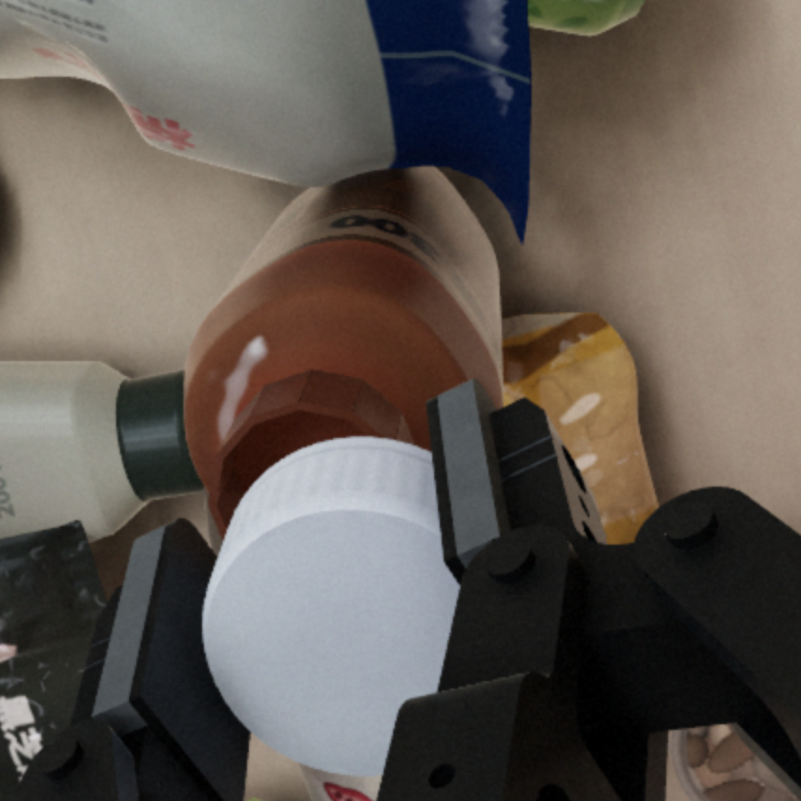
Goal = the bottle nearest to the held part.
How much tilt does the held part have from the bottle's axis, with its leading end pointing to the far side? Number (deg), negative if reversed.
-3
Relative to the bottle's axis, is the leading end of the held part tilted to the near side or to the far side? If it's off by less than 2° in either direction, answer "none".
near side
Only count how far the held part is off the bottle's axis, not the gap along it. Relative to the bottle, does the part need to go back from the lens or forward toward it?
Back from the lens, 8.7 mm.
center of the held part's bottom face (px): (368, 564)
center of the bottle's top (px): (309, 500)
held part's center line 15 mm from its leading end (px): (359, 622)
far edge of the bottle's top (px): (285, 590)
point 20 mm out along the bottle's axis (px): (292, 552)
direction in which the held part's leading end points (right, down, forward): [0.11, -0.31, 0.94]
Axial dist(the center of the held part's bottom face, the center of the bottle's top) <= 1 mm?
no
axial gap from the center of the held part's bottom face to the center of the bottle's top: 35.8 mm
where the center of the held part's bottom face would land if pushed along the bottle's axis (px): (387, 468)
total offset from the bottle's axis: 13.8 mm
